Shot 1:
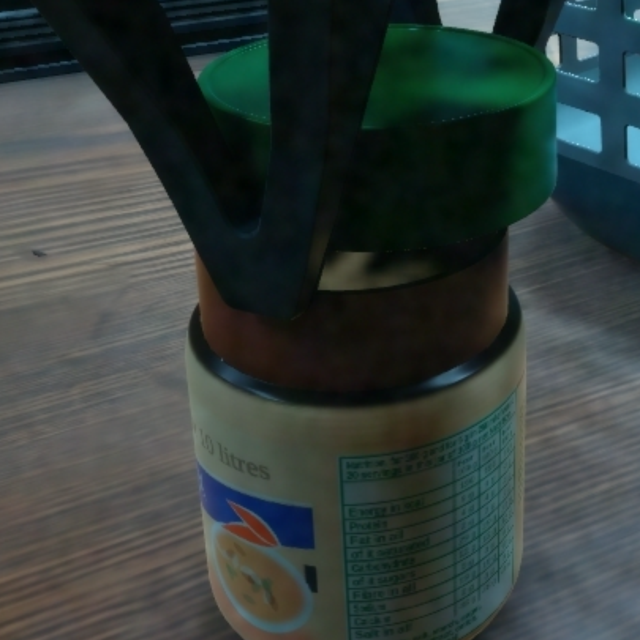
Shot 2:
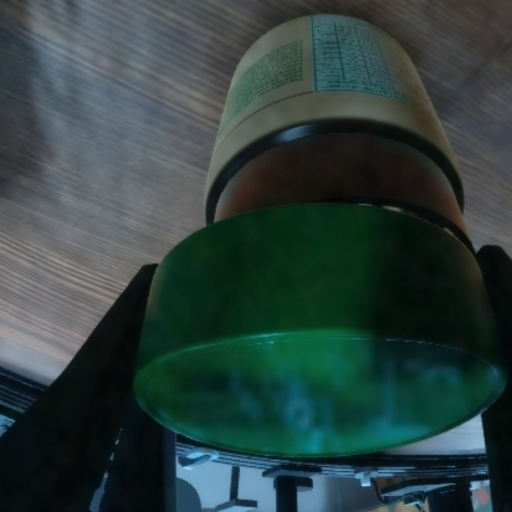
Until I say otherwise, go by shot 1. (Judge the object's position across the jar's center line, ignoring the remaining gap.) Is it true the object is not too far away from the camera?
No
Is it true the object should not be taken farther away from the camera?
Yes
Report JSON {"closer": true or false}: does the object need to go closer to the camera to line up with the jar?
{"closer": true}
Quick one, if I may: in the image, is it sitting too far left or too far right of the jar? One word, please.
right
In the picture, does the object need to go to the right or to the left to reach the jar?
It needs to go to the left.
